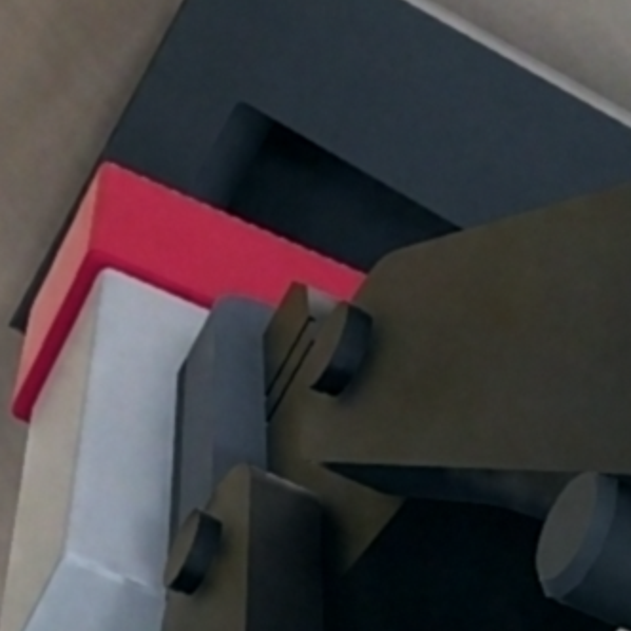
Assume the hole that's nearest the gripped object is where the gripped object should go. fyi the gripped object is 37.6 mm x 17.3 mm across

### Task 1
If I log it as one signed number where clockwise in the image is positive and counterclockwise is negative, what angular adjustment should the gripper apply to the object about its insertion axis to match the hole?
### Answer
1.9°
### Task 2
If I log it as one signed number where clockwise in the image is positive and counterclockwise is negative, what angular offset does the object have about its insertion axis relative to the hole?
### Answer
-1.9°
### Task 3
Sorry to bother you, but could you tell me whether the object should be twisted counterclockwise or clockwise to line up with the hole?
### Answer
Clockwise
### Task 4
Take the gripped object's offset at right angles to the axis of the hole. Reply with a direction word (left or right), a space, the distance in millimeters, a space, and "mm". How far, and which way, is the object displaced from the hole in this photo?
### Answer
left 5.3 mm
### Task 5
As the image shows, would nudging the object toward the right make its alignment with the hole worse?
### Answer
No
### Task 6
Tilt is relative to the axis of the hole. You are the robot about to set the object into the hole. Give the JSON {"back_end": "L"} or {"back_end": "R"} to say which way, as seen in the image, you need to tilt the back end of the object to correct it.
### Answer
{"back_end": "L"}
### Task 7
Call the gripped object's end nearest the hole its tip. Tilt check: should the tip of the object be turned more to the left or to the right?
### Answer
right
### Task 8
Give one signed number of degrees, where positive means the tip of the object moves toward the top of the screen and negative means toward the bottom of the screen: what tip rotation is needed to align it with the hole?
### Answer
-18.3
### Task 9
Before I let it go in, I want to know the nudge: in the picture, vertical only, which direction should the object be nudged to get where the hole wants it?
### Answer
Up
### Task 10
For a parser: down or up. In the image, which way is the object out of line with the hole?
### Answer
down
